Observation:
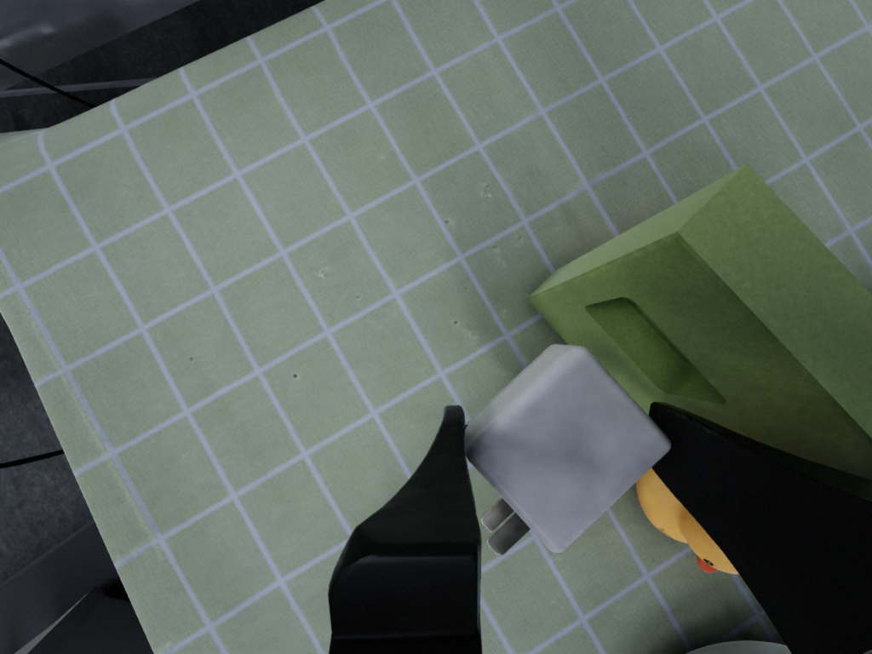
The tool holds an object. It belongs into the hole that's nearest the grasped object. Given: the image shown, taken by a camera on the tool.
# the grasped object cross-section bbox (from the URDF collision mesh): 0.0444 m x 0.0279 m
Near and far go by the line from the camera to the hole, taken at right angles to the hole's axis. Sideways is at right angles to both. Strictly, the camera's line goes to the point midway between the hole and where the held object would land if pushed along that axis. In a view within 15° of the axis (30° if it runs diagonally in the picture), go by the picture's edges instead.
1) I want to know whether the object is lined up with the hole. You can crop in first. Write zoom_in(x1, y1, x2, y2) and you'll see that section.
zoom_in(410, 214, 850, 654)
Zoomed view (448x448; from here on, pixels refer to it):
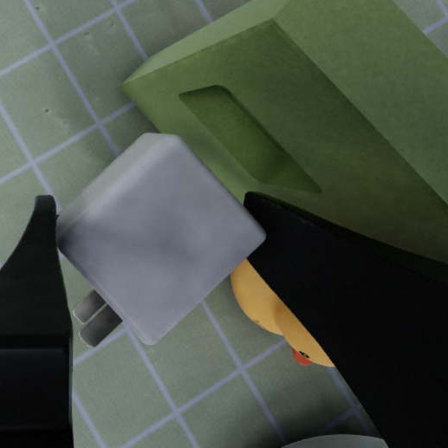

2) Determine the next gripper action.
Move the object 4.1 mm toward the viewer. Then guide it straight in.

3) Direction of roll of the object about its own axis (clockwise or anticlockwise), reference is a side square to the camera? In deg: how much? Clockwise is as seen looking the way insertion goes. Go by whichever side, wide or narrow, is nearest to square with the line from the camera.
clockwise, 25.5°
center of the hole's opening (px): [241, 138]
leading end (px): [203, 176]
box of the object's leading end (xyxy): [148, 130, 273, 234]
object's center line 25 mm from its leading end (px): [151, 225]
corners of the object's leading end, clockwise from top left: [148, 130], [179, 131], [273, 234], [222, 211]
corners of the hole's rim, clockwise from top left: [175, 94], [222, 83], [328, 195], [257, 181]
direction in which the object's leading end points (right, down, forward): [0.74, -0.67, 0.03]
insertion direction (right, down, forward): [0.73, -0.68, 0.07]

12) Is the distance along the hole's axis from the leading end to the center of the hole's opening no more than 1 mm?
no
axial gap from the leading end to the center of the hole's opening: 17.4 mm
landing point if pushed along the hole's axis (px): [238, 142]
